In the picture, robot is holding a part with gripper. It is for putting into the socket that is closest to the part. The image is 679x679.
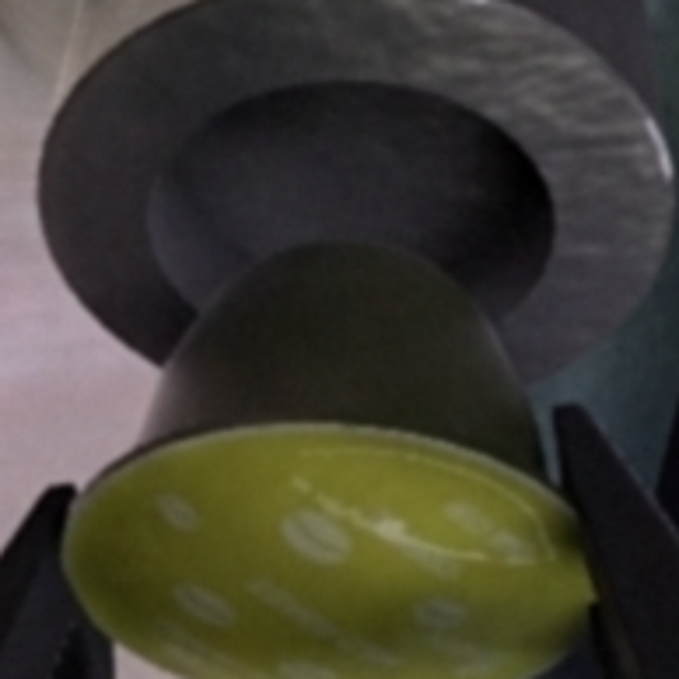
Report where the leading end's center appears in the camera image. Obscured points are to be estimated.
[345, 320]
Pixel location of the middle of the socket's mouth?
[349, 235]
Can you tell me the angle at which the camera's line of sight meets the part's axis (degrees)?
49°
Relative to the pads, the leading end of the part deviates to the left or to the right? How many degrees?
right, 6°
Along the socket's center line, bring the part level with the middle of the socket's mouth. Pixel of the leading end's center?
[347, 287]
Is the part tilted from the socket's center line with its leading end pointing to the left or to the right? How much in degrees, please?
right, 1°
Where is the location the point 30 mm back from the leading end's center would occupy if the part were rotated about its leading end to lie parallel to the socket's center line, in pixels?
[335, 547]
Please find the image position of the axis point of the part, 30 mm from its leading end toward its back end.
[332, 545]
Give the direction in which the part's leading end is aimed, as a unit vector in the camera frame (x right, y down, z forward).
[0.08, -0.74, 0.66]
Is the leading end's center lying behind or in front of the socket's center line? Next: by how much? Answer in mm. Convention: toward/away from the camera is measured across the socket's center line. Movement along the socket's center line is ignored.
behind, 8.7 mm
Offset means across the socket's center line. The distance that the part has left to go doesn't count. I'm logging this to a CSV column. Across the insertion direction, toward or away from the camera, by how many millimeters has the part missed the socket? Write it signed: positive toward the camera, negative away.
-8.7
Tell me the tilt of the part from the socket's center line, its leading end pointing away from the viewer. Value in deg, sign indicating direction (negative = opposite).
1
